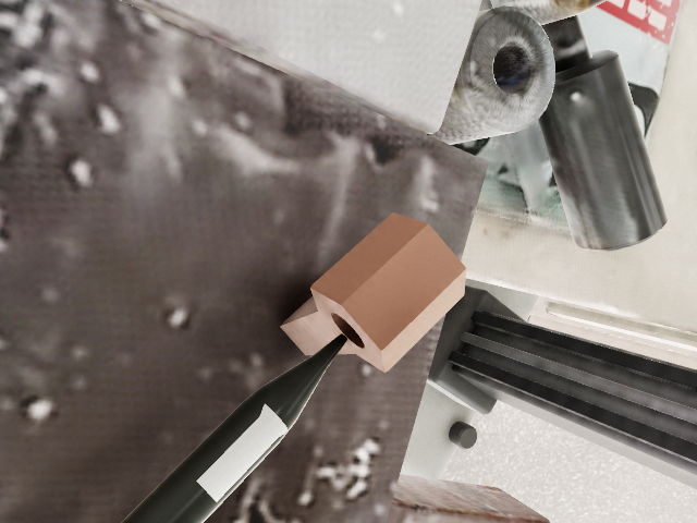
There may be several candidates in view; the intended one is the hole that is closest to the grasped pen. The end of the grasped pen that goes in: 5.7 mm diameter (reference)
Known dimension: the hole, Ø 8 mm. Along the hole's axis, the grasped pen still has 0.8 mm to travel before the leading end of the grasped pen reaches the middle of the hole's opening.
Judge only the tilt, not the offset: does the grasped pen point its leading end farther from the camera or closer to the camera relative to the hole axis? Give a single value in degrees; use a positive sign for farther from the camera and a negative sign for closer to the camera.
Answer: 4.8

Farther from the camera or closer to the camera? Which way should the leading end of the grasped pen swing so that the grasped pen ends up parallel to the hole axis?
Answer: Closer

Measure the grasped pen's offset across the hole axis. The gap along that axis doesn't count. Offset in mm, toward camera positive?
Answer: -2 mm

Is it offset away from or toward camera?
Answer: Away

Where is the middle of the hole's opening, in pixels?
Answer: (347, 330)

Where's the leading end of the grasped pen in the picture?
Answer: (344, 336)

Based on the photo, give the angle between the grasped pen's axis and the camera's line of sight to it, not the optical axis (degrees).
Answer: 73.1°

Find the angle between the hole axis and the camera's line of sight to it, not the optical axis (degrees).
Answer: 77.3°

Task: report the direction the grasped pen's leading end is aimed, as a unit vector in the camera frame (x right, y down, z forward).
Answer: [0.67, -0.64, 0.37]

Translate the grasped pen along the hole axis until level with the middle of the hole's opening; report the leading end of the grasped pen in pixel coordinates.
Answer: (347, 333)
